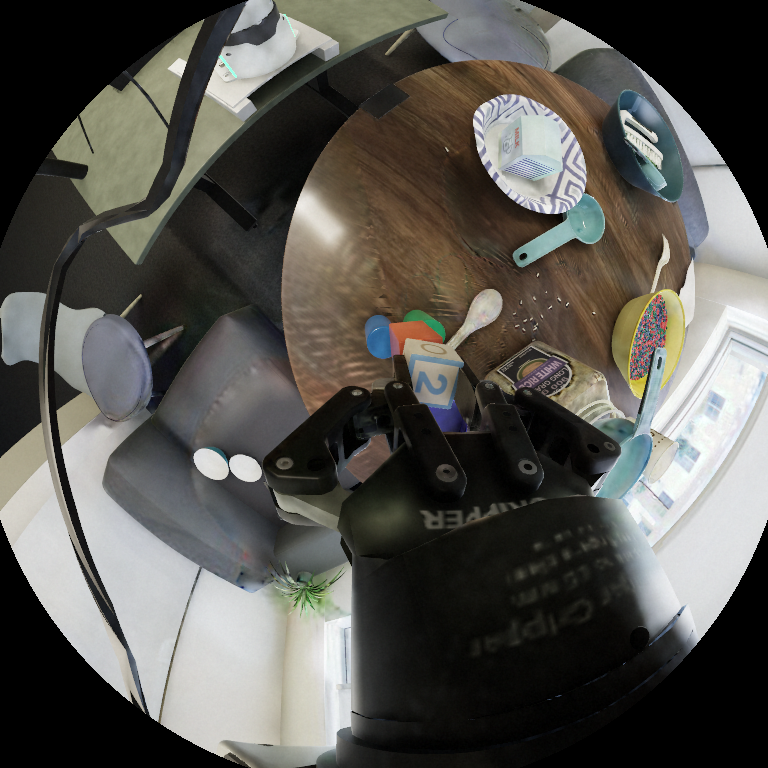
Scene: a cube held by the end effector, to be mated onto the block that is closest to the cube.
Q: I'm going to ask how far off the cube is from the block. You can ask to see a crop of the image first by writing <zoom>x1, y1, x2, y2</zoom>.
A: <zoom>360, 310, 460, 410</zoom>
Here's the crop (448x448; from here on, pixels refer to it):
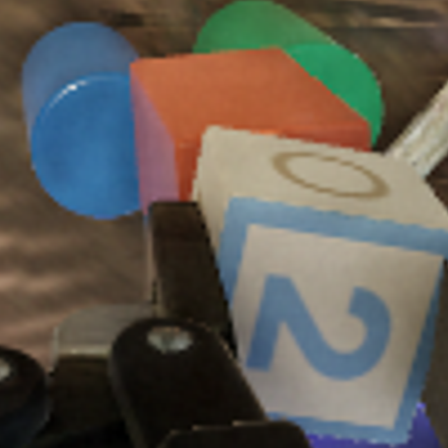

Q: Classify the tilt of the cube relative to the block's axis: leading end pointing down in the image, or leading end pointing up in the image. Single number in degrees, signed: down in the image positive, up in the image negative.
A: -2.1

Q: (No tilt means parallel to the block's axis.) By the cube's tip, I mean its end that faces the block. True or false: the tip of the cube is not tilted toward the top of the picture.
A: False

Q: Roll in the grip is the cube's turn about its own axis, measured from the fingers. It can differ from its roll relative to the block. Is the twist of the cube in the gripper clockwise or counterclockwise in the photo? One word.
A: clockwise

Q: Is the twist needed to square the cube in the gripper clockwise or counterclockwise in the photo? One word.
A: counterclockwise

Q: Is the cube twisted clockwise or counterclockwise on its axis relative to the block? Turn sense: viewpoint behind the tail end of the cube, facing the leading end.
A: Clockwise

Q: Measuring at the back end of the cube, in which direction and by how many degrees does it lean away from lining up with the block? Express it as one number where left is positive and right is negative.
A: +4.3°

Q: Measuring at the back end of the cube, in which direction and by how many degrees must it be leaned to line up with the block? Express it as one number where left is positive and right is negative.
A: -4.3°
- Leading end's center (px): (287, 239)
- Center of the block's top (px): (279, 225)
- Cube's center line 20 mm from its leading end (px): (310, 295)
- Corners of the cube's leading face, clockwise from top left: (204, 122), (411, 158), (361, 346), (165, 318)
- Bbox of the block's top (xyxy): [174, 120, 374, 328]
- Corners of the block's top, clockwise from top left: (174, 139), (372, 120), (374, 305), (187, 328)
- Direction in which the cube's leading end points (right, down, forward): [-0.02, -0.43, 0.90]
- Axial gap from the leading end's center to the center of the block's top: 5 mm
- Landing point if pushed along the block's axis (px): (279, 227)
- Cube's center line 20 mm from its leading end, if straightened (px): (322, 290)
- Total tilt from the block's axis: 4.8 degrees
